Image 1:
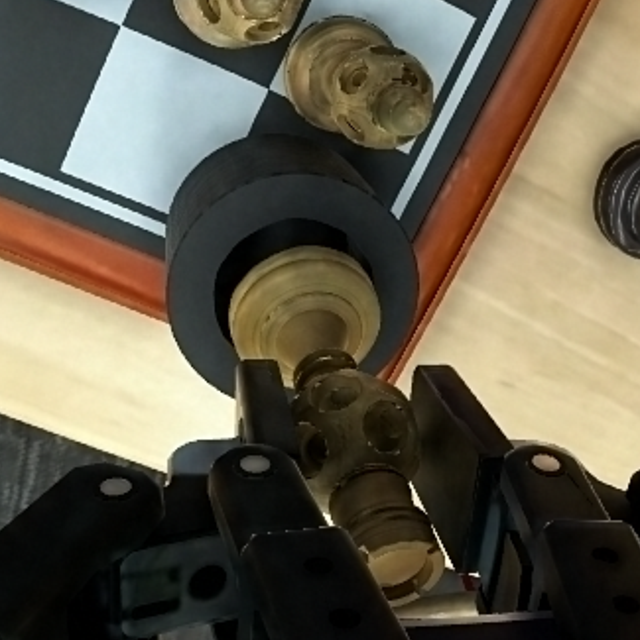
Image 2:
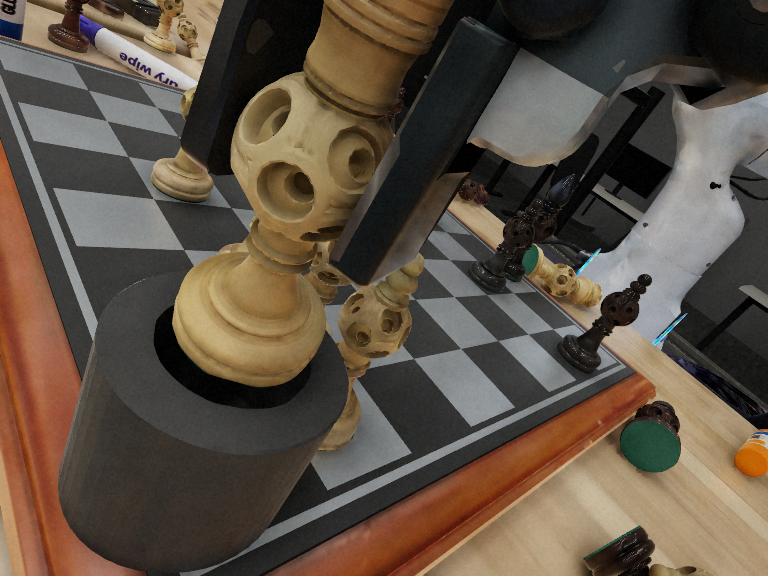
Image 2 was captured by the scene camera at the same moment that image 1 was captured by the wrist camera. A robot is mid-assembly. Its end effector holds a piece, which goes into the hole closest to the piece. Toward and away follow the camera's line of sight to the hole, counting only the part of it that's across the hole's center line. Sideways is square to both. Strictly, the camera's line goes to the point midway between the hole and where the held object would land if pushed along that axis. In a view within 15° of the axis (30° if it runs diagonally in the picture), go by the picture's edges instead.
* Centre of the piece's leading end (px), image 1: (301, 307)
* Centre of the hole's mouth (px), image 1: (295, 296)
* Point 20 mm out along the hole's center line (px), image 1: (308, 332)
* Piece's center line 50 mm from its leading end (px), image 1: (359, 466)
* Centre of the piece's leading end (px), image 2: (248, 327)
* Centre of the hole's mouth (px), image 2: (238, 346)
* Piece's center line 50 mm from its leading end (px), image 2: (331, 133)
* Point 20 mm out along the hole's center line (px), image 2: (269, 277)
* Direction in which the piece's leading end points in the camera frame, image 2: [-0.43, 0.65, 0.63]
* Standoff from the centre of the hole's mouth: 6.1 mm
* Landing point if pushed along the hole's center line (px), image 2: (239, 347)
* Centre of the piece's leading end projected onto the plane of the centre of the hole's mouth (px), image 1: (297, 297)
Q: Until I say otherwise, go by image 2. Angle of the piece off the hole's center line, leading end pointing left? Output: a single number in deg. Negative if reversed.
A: -1
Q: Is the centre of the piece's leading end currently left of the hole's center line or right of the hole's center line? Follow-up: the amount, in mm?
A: Right, 0.4 mm
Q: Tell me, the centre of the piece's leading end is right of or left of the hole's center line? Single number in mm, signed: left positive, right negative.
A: -0.4
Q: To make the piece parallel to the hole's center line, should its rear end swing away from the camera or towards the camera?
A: Away
